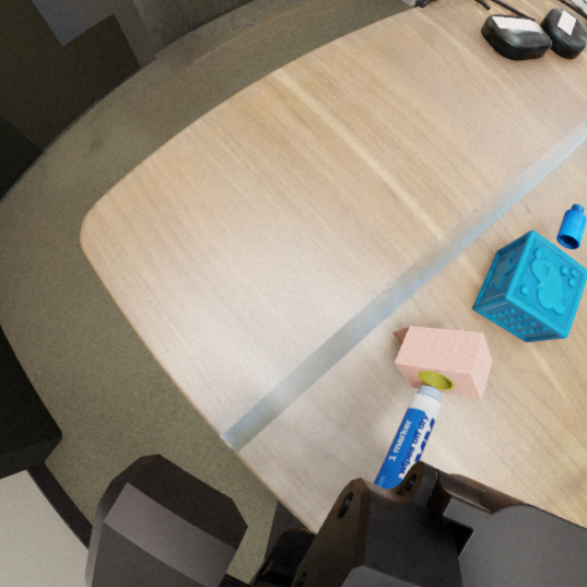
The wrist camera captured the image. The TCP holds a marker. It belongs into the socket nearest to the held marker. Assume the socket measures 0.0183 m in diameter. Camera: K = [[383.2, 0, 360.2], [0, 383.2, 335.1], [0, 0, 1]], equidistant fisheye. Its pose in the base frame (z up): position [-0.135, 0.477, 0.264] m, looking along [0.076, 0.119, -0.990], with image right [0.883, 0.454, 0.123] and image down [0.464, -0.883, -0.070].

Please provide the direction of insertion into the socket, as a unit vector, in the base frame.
[0.00, 0.95, -0.32]

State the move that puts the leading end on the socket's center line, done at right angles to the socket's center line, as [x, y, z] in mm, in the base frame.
[-0.1, 0.7, 2.0]

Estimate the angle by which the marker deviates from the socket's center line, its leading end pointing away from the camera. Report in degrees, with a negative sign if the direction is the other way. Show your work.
If it were straight, the marker would be seen about 68° from end-on
It's seen about 67° from end-on
Its back end leans 68 - 67 = 1° nearer to the camera, so its leading end points further from the camera
So: 1

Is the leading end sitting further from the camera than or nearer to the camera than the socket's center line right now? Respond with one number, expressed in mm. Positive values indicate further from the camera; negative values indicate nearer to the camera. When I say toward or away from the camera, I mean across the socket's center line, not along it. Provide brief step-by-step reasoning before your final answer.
Leading end at (433, 386), socket at (436, 380)
Gap along the axis ≈ 2.8 mm
Pushed straight in, it lands at (434, 381)
Its miss has a component of 1.4 px further from the camera
Scale that way ≈ 0.72 px/mm
Offset = 1.4 / 0.72 = 1.9 mm
So: 1.9

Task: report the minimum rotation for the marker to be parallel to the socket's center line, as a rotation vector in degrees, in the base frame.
[0, 1, 2]
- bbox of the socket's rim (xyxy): [420, 372, 452, 388]
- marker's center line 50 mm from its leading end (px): (397, 469)
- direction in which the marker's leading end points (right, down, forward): [0.42, -0.80, 0.43]
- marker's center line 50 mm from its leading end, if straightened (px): (400, 470)
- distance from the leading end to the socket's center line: 2.1 mm
